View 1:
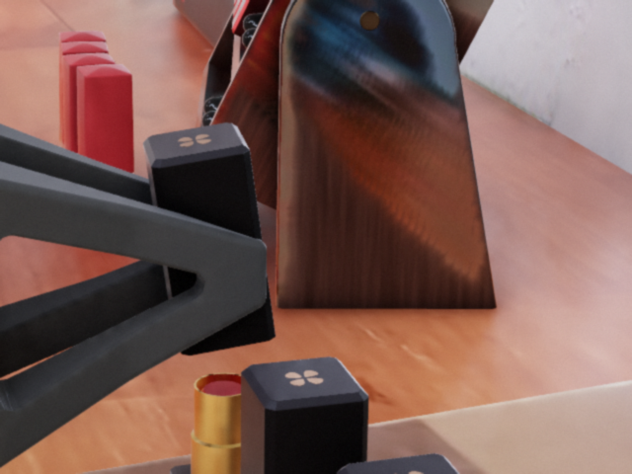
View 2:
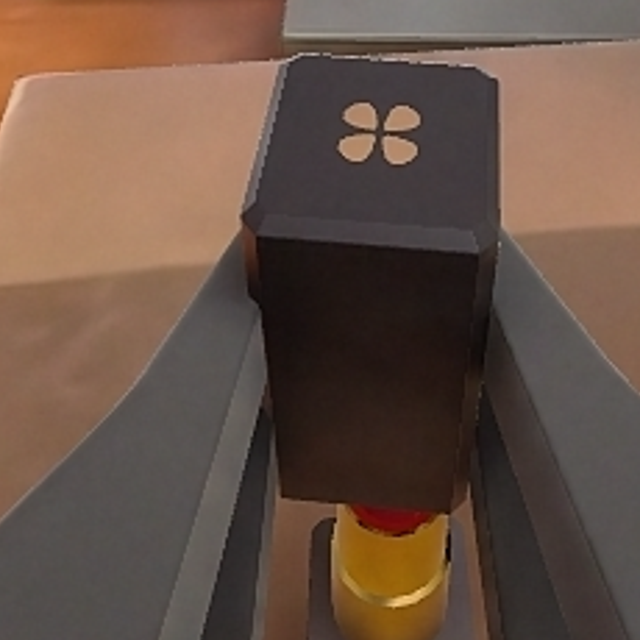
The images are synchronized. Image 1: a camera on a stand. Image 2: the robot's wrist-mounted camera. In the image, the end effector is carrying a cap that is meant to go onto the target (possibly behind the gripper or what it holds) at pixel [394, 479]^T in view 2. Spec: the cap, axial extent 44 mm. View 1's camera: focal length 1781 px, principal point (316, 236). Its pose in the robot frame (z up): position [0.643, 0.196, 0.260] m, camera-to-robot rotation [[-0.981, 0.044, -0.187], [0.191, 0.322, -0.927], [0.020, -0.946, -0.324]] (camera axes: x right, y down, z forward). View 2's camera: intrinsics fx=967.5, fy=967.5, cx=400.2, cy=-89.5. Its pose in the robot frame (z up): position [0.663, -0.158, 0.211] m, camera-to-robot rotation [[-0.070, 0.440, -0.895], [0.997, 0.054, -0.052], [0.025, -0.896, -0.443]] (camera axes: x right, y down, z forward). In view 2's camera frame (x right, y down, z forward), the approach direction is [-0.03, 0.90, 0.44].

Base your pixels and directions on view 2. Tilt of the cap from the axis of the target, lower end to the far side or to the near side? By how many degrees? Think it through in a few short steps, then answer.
If it were straight, the cap would be seen about 37° from end-on
It's seen about 28° from end-on
Its rear end leans 37 - 28 = 9° to the near side, so its lower end points to the far side
Final answer: Far side, 9°
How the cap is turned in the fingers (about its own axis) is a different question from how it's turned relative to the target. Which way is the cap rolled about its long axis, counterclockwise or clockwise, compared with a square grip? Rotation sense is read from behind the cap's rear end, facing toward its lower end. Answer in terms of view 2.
Clockwise
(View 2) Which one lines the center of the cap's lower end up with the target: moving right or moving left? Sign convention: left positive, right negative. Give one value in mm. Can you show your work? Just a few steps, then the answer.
Lower end at (375, 407), target at (394, 479)
Gap along the axis ≈ 12.0 mm
Pushed straight on, it lands at (373, 476)
Its miss has a component of 20.3 px left
Scale that way ≈ 8.59 px/mm
Offset = 20.3 / 8.59 = 2.4 mm
Final answer: -2.4
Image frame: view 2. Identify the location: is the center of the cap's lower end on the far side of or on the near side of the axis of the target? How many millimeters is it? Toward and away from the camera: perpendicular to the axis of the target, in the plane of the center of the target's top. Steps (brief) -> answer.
View 2: lower end at (375, 407), target at (394, 479)
View 1: lower end at (223, 329), target at (223, 384)
Let g be the gap along the axis, d the offset away from view 2's camera, and s the offset to the right in view 2
s ≈ -2.4 mm
In view 2 it looks 6.8 mm out along the axis: 0.55 g + 0.84 d + 0.01 s = 6.8
In view 1 it looks 12.0 mm out along the axis: 0.92 g + 0.08 d - 0.39 s = 12.0
Solving: g = 12.0 mm, d = 0.3 mm
Final answer: Far side, 0.3 mm
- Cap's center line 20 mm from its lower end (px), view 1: (210, 245)
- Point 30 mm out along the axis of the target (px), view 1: (224, 256)
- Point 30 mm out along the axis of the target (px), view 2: (400, 292)
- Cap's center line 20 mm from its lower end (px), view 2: (377, 299)
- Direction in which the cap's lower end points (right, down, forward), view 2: [-0.02, 0.82, 0.57]
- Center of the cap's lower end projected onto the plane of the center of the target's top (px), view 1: (222, 380)
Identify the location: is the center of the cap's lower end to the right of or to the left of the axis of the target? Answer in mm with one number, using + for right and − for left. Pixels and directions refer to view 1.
-0.2
